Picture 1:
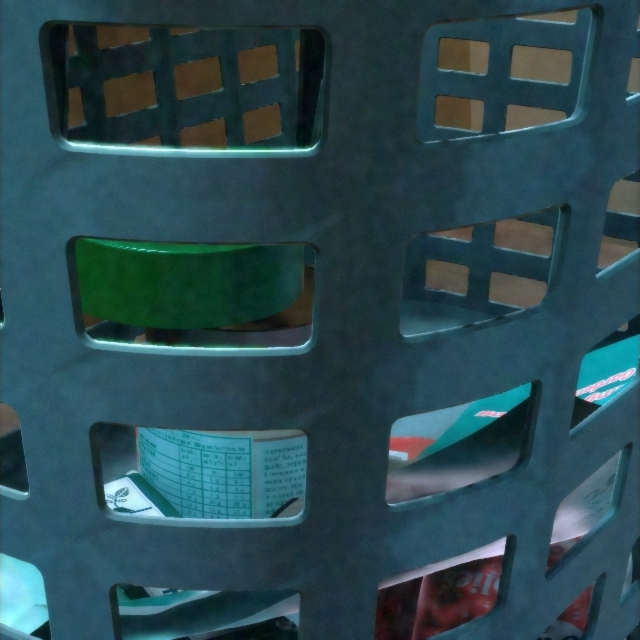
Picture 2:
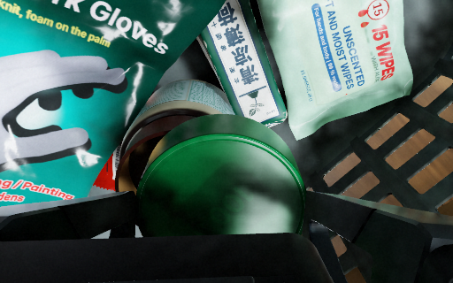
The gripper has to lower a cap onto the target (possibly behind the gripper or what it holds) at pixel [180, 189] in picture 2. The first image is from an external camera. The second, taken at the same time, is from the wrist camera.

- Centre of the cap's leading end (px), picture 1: (182, 283)
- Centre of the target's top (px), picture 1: (249, 293)
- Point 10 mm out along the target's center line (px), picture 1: (248, 260)
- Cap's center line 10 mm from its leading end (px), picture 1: (182, 249)
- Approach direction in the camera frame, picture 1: [-0.01, 0.93, 0.36]
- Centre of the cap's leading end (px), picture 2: (221, 186)
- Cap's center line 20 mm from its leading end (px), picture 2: (221, 213)
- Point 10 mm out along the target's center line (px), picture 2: (178, 202)
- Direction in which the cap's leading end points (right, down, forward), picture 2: [-0.01, -0.40, 0.92]
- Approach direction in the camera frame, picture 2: [-0.04, -0.41, 0.91]
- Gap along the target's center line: 0.0055 m
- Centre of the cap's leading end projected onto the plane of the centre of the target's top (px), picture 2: (221, 180)
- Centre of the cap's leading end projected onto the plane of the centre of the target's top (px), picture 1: (182, 302)
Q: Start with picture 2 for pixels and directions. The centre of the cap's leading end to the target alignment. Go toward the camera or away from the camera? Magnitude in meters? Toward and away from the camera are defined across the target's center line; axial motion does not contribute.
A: Away, 0.0062 m
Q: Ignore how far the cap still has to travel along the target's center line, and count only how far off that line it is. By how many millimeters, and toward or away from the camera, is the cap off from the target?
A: 6.2 mm toward the camera.
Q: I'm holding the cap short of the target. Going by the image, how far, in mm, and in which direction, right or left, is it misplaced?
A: 18.5 mm, right
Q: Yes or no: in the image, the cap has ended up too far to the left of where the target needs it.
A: No
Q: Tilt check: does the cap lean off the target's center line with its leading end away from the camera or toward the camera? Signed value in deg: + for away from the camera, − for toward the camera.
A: +1
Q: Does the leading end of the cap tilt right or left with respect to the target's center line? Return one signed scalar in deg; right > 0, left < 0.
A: +2
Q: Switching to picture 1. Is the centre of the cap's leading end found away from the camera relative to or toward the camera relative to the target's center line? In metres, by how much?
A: Toward, 0.0058 m
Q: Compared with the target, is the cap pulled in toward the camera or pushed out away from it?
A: Pulled in
